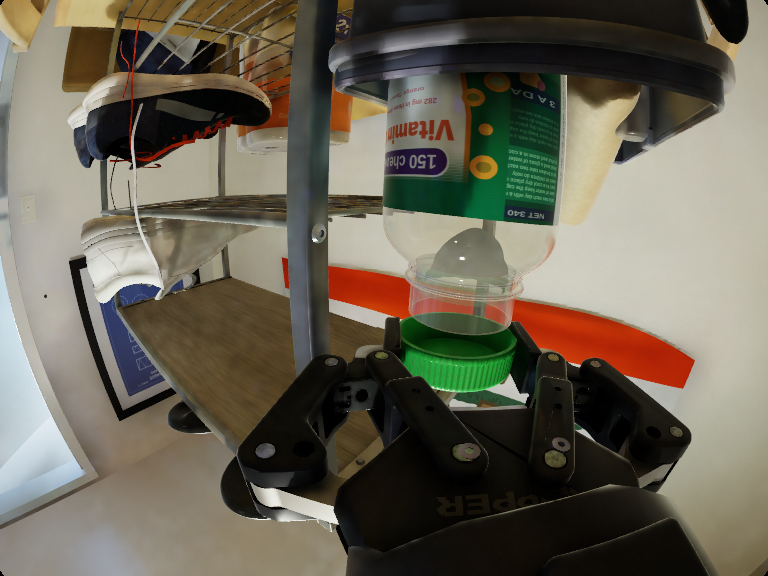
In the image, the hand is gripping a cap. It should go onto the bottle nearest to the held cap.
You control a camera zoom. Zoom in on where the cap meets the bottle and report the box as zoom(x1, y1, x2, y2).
zoom(330, 220, 530, 420)
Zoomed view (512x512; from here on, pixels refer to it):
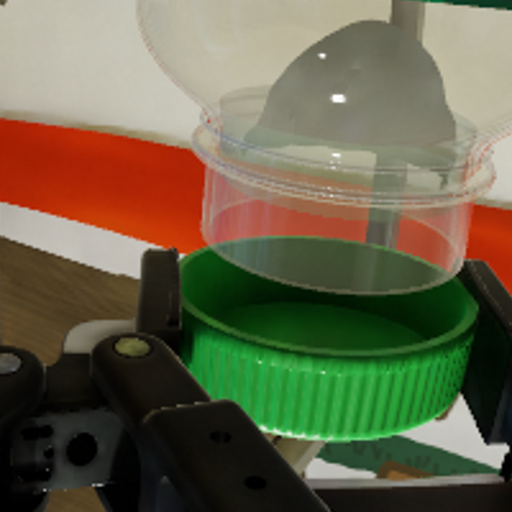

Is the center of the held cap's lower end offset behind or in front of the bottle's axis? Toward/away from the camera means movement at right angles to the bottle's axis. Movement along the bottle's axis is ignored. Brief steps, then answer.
Leading end at [323, 285], bottle at [332, 239]
Gap along the axis ≈ 8.1 mm
Pushed straight on, it lands at [329, 245]
Its miss has a component of 7.3 px toward the viewer
Scale that way ≈ 1.95 px/mm
Offset = 7.3 / 1.95 = 3.7 mm
So: In front

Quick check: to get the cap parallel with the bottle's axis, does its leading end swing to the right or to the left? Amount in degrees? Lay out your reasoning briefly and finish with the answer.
Leading end at [323, 285]
10 mm back along its center line: [318, 333]
If it were straight, that would be at [317, 332]
The difference has a component of 1.3 px to the right
At about 5.17 px/mm, that's 1.3 / 5.17 = 0.3 mm
Its tail end leans asin(0.3 / 10) = 2° that way, so its leading end points to the left
So: Right, 2°

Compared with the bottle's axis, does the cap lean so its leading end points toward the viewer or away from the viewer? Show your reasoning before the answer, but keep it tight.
Leading end at [323, 285]
10 mm back along its center line: [318, 333]
If it were straight, that would be at [317, 332]
The difference has a component of 1.2 px toward the viewer
At about 2.39 px/mm, that's 1.2 / 2.39 = 0.5 mm
Its tail end leans asin(0.5 / 10) = 3° that way, so its leading end points away from the viewer
So: Away

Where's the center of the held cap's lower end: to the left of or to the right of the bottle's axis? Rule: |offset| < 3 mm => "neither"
neither
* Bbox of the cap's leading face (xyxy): [166, 234, 479, 356]
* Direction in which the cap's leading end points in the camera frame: [0.03, -0.97, -0.25]
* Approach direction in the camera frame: [0.04, -0.95, -0.30]
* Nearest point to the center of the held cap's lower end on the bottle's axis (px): [327, 277]
